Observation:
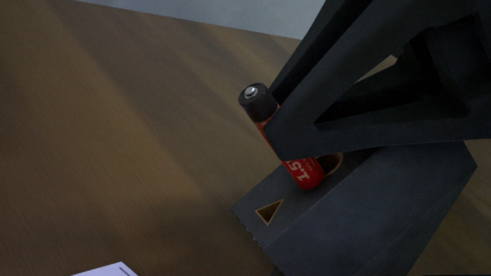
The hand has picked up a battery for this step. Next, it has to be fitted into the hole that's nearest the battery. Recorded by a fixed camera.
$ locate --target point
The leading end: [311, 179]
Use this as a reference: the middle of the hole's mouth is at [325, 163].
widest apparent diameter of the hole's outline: 34 px
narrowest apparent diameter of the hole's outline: 19 px
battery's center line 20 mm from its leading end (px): [285, 141]
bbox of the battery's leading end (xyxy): [298, 167, 324, 190]
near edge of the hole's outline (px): [330, 171]
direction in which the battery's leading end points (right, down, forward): [0.50, 0.67, 0.55]
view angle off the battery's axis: 51 degrees

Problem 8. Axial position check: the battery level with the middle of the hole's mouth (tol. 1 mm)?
yes
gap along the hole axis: 0.6 mm
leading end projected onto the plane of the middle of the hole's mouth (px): [312, 180]

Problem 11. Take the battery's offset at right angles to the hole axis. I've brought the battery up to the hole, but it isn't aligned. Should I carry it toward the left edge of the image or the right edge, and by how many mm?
The right edge, 7.0 mm

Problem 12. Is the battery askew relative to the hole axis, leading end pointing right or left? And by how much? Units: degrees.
1 degree left

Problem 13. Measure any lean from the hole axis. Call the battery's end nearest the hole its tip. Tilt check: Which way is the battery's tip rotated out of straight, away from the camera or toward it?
The tip is rotated 6° away from the camera.

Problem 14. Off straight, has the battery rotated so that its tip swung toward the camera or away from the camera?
Away from the camera

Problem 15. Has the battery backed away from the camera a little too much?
No

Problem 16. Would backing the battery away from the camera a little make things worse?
No
